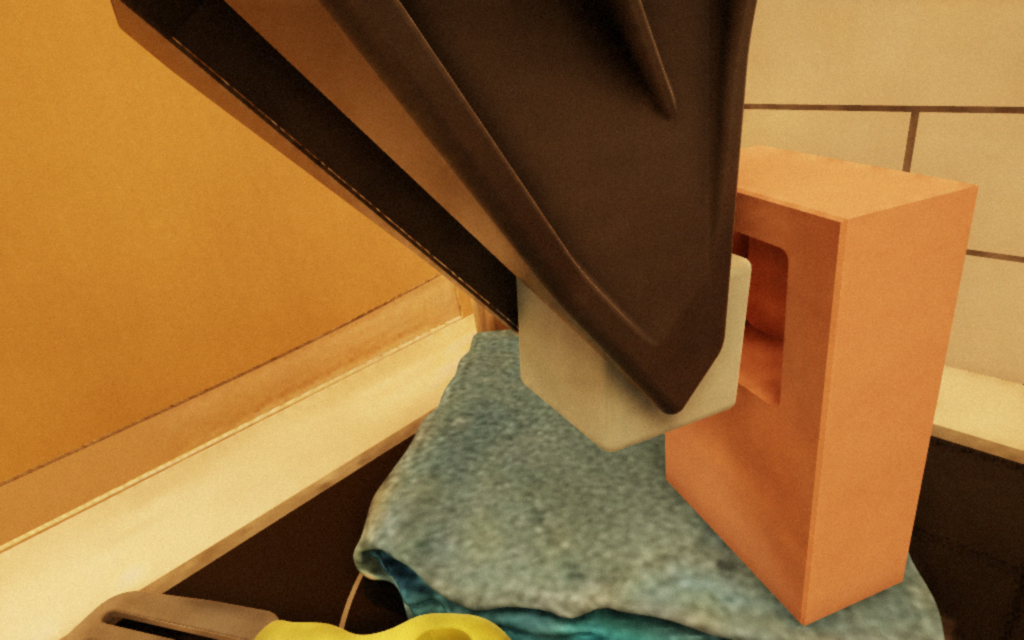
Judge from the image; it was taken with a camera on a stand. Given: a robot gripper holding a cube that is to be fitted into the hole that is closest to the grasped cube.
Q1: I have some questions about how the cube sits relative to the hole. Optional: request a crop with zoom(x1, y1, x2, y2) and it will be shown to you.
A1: zoom(540, 110, 920, 490)
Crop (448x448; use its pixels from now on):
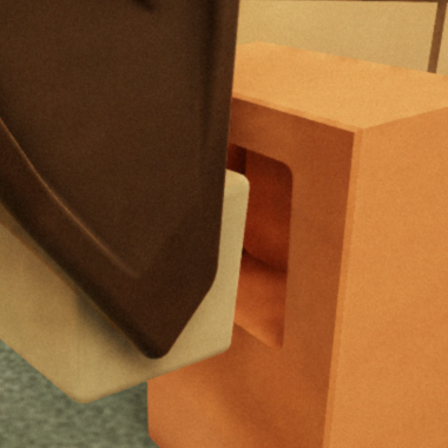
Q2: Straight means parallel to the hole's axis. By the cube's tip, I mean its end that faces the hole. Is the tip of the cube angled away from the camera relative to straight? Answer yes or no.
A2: yes
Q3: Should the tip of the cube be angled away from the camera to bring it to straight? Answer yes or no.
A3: no
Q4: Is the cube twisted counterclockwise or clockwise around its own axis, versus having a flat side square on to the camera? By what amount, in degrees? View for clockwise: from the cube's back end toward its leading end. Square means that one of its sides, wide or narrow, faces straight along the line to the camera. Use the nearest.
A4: 28.7 degrees clockwise
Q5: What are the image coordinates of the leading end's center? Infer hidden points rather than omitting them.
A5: (174, 236)
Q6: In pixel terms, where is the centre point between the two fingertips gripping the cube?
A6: (104, 285)
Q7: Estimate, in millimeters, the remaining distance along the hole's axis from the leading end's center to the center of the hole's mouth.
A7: 7 mm
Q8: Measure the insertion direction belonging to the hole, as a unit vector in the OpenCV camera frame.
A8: [0.93, -0.25, 0.25]
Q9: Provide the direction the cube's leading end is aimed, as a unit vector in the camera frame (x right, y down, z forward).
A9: [0.88, -0.20, 0.42]
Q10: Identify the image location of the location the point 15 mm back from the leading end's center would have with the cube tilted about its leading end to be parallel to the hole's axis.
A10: (72, 265)
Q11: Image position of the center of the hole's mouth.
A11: (218, 228)
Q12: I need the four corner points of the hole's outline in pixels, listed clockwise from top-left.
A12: (161, 116), (294, 166), (282, 355), (163, 272)
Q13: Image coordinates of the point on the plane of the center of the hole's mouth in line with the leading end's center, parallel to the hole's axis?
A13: (218, 223)
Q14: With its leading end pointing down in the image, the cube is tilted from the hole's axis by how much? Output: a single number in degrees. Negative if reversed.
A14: +1.1
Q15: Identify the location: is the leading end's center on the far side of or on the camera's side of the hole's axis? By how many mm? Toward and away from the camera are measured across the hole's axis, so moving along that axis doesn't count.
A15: 0 mm
